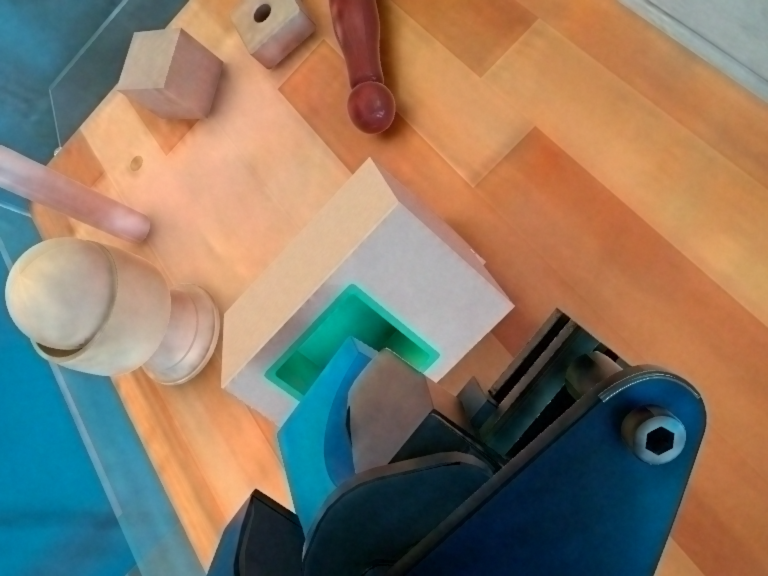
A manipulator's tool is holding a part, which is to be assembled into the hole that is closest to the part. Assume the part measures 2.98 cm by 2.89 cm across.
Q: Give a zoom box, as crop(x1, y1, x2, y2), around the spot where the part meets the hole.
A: crop(150, 150, 520, 520)
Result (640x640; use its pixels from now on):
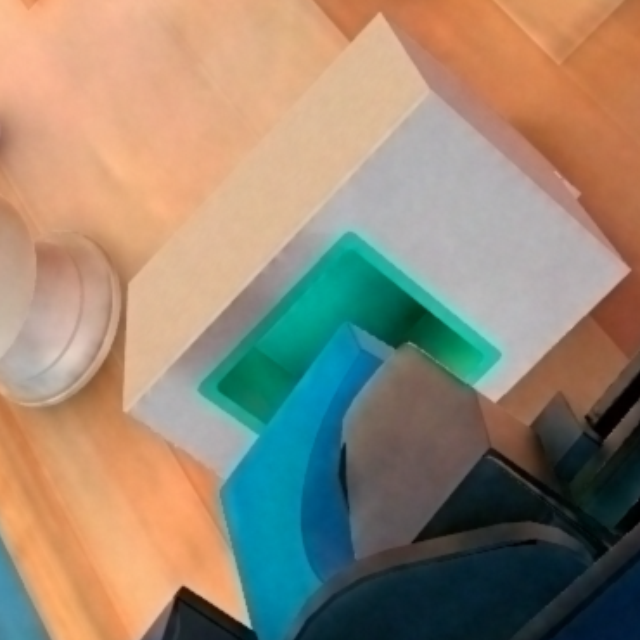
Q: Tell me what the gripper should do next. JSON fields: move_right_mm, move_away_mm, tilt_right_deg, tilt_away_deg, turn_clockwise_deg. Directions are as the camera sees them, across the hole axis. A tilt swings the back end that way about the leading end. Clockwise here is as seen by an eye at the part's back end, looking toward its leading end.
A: {"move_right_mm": 1.4, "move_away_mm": 2.4, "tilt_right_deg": -5, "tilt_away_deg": 1, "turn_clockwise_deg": 6}
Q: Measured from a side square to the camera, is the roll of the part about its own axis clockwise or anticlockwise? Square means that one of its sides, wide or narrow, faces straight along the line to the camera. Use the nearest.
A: Anticlockwise
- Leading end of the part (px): (363, 451)
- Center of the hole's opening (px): (352, 372)
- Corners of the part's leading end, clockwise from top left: (344, 316), (505, 413), (381, 574), (215, 490)
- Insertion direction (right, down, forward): [-0.17, -0.40, 0.90]
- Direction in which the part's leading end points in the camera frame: [-0.25, -0.35, 0.90]
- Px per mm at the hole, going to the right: 6.4
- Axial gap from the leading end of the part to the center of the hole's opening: 25 mm
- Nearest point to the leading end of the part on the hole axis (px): (377, 462)
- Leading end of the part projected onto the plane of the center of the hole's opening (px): (339, 361)
